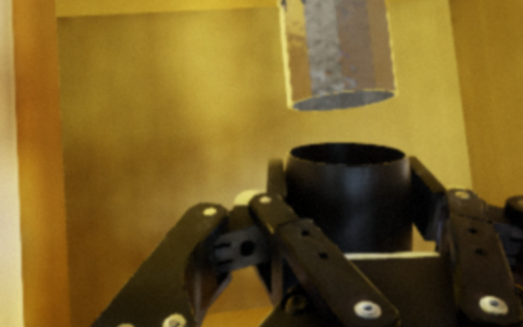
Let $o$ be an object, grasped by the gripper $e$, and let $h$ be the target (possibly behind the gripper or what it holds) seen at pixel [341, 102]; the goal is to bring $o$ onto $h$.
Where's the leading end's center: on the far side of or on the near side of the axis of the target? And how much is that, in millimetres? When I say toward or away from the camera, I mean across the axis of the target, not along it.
Can't tell exactly from this view: probably between 21.0 mm to the near side and 2.0 mm to the near side. I'd look again from closer, or from another side.
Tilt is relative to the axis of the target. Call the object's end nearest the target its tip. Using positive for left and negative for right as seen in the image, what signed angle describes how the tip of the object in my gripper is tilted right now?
-7°
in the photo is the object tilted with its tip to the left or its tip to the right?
right
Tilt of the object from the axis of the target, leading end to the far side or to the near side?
near side
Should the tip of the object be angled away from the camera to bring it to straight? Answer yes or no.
yes
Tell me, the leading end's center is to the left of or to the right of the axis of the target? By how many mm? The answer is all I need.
0.5 mm left
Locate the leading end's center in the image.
[345, 151]
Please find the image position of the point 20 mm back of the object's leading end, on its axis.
[345, 196]
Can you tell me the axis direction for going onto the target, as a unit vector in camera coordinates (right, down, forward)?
[-0.09, -0.99, 0.07]
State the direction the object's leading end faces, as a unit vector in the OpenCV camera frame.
[-0.01, -0.98, -0.17]
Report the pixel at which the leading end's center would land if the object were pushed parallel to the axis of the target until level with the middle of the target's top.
[340, 98]
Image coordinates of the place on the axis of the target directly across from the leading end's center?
[347, 152]
